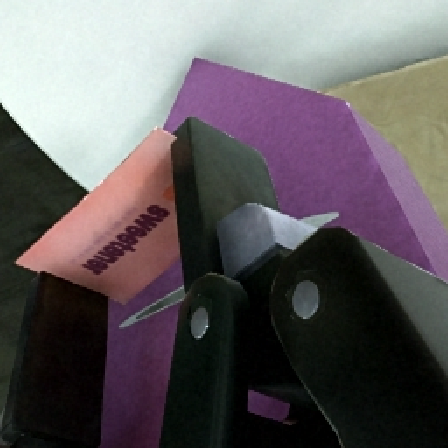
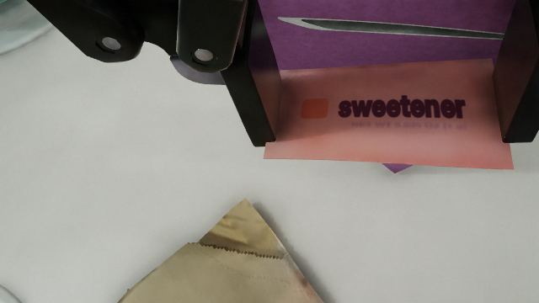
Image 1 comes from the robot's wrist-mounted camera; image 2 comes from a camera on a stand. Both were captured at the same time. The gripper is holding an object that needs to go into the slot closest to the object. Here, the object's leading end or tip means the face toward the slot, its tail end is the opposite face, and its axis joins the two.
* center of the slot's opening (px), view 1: (215, 276)
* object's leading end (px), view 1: (188, 252)
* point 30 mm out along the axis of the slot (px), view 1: (136, 224)
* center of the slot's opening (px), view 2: (402, 28)
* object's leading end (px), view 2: (381, 62)
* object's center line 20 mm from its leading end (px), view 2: (382, 120)
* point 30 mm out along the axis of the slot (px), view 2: (388, 112)
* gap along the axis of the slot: 15.0 mm
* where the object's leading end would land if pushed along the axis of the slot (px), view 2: (388, 22)
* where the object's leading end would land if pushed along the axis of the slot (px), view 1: (227, 278)
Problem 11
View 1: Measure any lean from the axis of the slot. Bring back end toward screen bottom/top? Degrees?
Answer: Toward screen top, 9°
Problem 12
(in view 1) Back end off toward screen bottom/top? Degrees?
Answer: Toward screen bottom, 9°
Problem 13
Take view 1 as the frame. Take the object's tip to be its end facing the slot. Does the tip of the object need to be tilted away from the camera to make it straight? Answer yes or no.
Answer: yes
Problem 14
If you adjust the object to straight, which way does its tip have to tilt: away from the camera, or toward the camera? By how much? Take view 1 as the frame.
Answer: Away from the camera, 4 degrees
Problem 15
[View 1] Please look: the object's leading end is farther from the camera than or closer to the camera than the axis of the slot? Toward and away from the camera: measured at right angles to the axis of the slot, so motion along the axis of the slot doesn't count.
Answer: closer
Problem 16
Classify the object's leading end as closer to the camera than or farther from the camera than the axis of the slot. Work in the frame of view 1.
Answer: closer
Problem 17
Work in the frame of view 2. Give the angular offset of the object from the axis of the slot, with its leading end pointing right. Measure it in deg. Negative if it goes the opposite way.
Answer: -9
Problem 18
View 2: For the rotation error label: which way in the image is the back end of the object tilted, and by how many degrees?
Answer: Right, 9°
